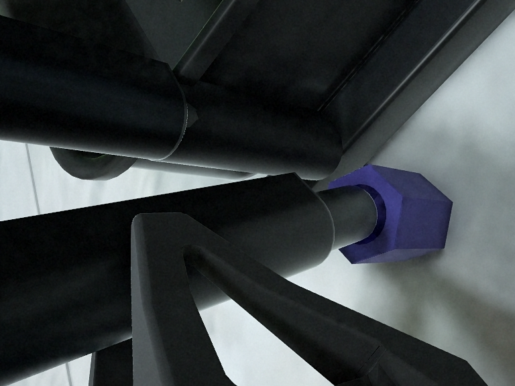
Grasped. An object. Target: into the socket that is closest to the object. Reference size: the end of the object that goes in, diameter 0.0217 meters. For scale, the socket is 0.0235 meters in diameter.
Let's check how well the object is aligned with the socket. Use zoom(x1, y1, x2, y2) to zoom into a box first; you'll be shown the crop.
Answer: zoom(210, 130, 440, 360)
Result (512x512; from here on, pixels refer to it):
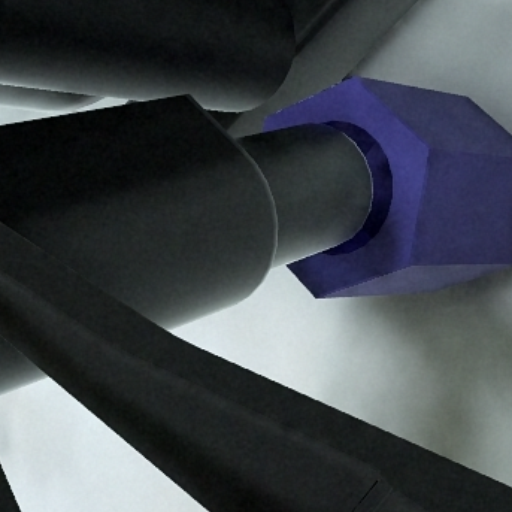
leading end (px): [320, 184]
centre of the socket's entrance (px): [333, 187]
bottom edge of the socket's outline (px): [329, 255]
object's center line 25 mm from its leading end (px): [235, 208]
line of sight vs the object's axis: 33.4°
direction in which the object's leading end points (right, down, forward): [0.66, -0.13, 0.74]
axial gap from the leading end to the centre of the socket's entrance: 5 mm
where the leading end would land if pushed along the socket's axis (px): [335, 185]
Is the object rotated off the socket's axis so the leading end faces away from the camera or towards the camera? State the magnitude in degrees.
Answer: 1.2° away
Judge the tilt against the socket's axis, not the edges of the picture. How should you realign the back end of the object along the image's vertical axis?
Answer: Tilt it up
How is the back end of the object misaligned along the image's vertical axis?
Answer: Tilted down
